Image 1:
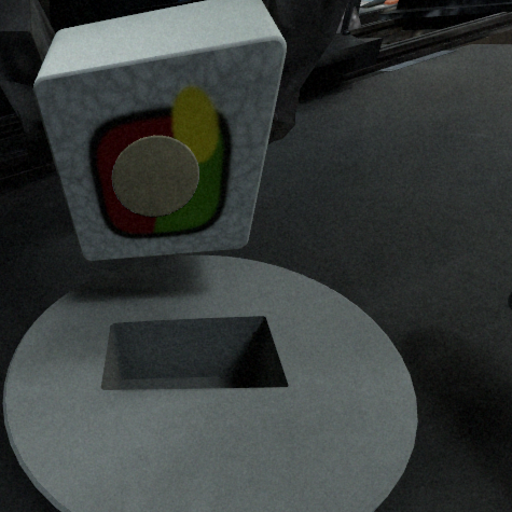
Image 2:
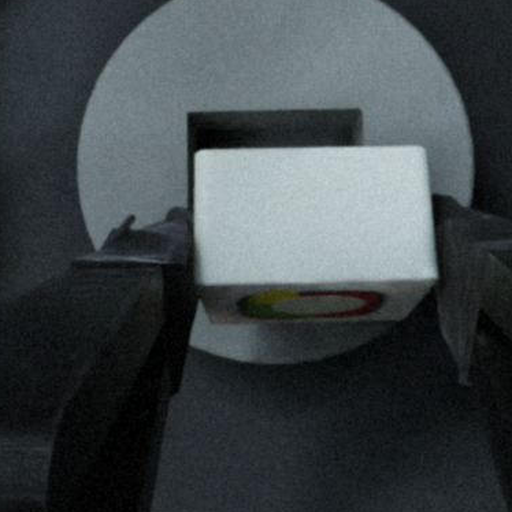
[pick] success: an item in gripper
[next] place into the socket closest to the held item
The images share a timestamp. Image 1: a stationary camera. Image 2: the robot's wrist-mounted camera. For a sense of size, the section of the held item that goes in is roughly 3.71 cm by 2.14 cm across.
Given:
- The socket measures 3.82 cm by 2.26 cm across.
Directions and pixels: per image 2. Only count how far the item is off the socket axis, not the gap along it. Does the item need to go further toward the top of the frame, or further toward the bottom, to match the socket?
Further toward the top
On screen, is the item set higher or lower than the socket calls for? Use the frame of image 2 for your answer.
lower
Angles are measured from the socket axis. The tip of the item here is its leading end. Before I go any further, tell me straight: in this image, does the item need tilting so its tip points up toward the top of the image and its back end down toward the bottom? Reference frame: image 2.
Yes
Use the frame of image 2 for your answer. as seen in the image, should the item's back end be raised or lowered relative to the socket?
it should be lowered.
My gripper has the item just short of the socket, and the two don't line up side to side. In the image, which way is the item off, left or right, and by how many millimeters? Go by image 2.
Right, 5.6 mm
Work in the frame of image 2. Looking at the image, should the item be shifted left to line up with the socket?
Yes
